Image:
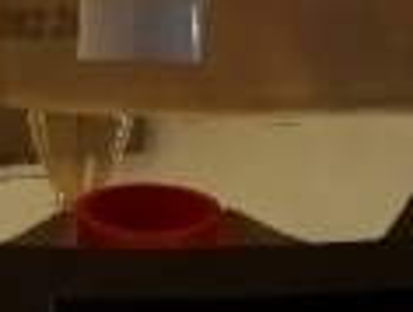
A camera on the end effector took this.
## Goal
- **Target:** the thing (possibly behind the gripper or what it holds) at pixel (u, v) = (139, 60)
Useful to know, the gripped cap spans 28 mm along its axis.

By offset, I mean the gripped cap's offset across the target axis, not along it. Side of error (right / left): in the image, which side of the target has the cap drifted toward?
Right

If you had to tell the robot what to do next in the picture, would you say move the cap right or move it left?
I'd say move it left.

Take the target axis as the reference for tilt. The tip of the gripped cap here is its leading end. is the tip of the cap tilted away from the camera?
no

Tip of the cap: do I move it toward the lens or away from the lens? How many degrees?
Away from the lens, 11.9°
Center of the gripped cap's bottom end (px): (148, 207)
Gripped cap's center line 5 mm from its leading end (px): (147, 232)
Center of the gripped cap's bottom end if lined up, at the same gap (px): (136, 208)
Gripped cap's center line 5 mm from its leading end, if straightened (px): (147, 234)
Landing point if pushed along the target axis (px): (151, 60)
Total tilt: 11.9°
